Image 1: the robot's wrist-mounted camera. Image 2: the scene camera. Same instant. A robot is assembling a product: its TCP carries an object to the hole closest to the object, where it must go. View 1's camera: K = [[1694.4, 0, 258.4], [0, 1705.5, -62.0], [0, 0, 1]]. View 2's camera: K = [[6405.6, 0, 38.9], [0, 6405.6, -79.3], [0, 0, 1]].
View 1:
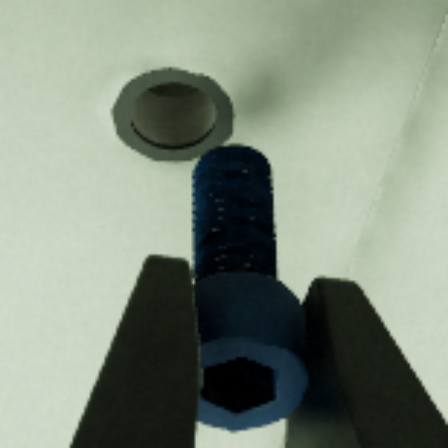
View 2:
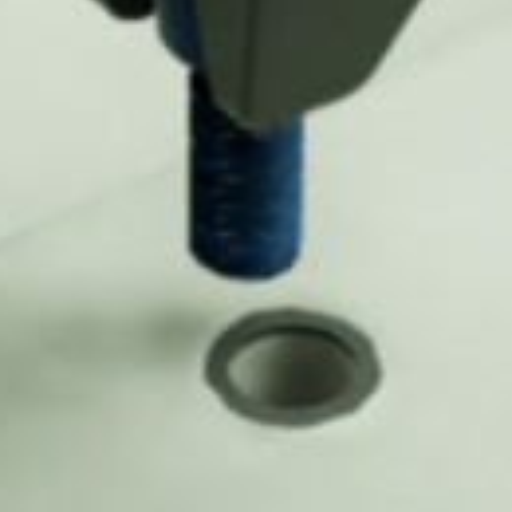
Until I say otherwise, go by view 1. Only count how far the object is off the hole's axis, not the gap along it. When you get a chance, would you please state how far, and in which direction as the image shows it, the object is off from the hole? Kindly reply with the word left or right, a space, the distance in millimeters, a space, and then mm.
right 6.0 mm
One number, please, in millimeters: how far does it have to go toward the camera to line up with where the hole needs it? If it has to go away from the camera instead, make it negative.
+1.8 mm
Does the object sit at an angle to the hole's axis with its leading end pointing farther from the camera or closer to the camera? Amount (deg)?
closer, 0.8°
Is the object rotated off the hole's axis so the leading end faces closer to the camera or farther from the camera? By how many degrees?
closer, 0.8°
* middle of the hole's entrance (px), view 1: (173, 116)
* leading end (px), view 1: (232, 170)
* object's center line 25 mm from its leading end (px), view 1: (238, 359)
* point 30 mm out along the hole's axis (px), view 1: (171, 331)
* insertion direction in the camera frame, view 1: [-0.04, -0.56, 0.83]
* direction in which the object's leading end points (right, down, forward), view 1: [-0.04, -0.57, 0.82]
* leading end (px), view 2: (245, 249)
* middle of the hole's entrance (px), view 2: (293, 366)
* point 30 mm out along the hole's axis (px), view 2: (293, 37)
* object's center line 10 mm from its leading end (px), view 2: (246, 140)
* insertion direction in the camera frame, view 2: [0.02, 0.80, 0.60]
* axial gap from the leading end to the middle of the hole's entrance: 6.5 mm
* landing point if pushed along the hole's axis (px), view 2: (245, 318)
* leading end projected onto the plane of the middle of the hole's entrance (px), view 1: (230, 128)
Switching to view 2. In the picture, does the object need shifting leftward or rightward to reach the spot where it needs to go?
It needs shifting rightward.
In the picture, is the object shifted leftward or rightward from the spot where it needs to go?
It's shifted leftward.
